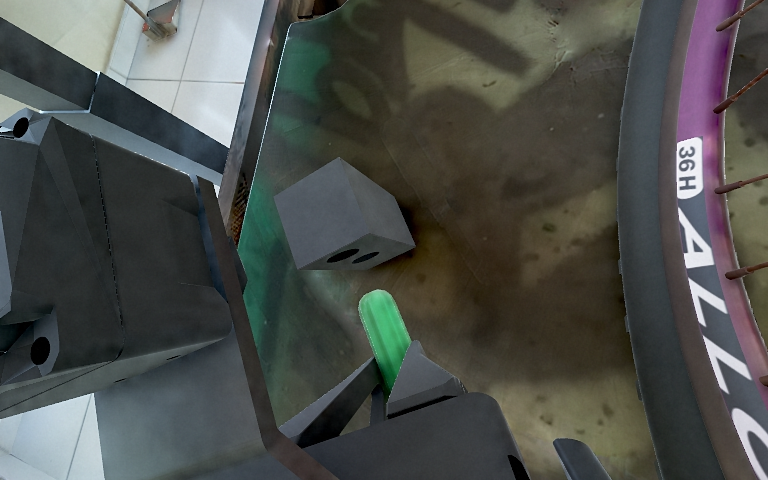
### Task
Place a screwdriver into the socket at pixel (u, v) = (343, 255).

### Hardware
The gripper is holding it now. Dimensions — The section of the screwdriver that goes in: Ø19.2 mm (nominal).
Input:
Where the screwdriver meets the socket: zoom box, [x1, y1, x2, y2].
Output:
[270, 180, 490, 400]
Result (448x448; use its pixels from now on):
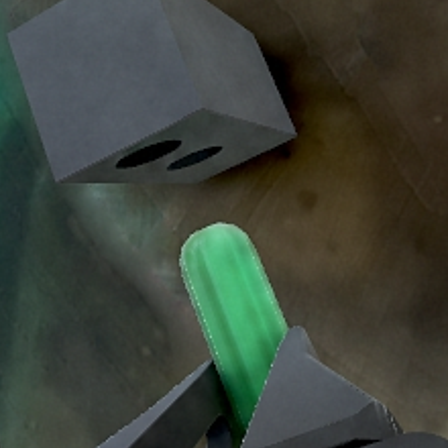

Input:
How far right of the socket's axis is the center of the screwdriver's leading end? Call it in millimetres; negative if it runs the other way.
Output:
7.3

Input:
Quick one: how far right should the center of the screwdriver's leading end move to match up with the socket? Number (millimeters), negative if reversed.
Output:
-7.3

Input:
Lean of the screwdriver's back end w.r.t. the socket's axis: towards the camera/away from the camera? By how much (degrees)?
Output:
2° towards

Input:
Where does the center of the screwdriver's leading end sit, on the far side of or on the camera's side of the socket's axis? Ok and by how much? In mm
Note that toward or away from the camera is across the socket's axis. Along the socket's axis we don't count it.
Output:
Can't tell exactly from this view: somewhere between 25.0 mm to the camera's side and 13.0 mm to the camera's side. I'd look again from closer, or from another side.

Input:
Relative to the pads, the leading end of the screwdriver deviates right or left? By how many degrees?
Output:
1° left

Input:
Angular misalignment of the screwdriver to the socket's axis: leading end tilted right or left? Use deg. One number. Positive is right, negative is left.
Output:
0

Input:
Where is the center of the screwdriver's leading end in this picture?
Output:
[205, 227]

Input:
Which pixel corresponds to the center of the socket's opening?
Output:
[149, 154]

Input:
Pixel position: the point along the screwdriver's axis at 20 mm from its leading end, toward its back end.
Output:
[235, 303]

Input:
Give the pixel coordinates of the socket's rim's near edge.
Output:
[145, 146]

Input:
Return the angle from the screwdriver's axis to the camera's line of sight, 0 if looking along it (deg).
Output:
84

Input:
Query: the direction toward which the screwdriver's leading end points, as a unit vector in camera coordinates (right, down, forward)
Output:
[-0.38, -0.89, 0.25]

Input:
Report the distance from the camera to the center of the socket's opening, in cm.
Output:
18.0 cm

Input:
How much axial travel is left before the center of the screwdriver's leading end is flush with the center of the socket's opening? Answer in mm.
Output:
27.2 mm

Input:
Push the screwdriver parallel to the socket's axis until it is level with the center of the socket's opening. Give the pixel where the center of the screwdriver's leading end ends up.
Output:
[168, 131]
